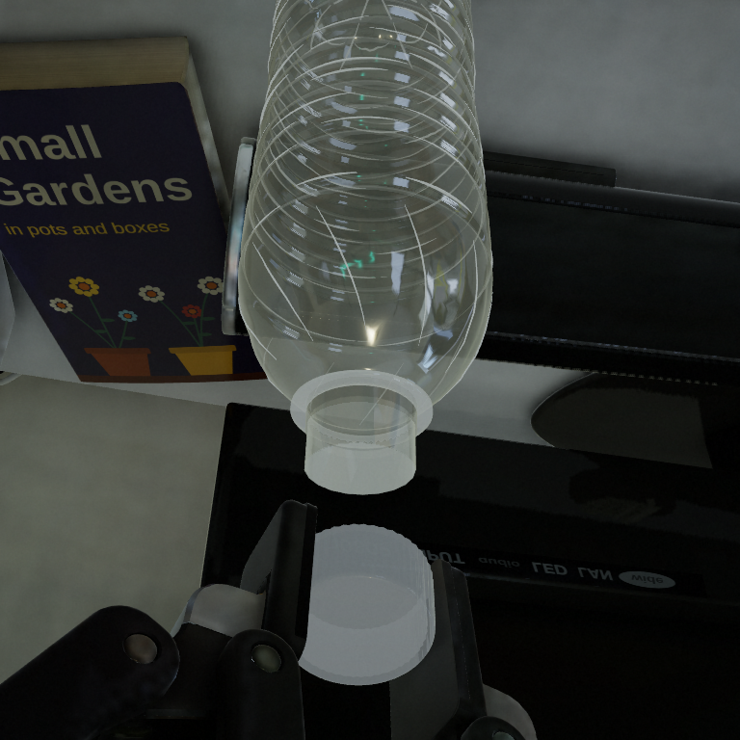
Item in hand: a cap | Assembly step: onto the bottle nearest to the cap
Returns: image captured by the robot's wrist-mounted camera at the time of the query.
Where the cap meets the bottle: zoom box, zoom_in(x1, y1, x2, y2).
zoom_in(200, 370, 510, 680)
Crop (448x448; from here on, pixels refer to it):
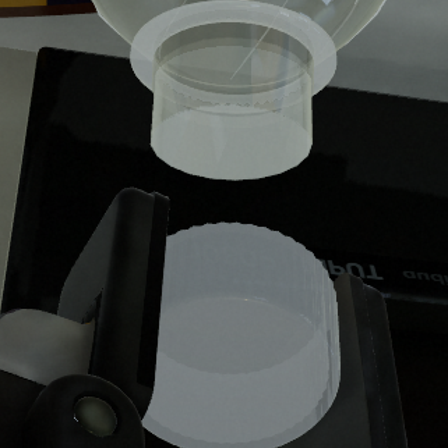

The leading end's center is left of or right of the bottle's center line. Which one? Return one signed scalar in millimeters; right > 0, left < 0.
+0.4

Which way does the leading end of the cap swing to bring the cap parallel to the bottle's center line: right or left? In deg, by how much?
0°

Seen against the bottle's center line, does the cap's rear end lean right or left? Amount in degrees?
0°

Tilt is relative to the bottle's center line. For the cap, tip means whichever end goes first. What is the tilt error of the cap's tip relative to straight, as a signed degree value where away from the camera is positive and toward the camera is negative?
+27°

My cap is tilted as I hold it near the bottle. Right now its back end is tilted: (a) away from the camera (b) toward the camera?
b

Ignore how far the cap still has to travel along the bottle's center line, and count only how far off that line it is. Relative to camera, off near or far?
Near

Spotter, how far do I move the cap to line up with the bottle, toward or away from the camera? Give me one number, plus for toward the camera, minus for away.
-2.0 mm
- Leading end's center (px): (229, 305)
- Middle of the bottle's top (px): (231, 144)
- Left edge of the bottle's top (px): (149, 142)
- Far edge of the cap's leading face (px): (226, 383)
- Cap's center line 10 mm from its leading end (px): (227, 360)
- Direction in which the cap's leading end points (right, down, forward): [0.01, -0.48, 0.88]
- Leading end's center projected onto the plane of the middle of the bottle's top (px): (233, 138)
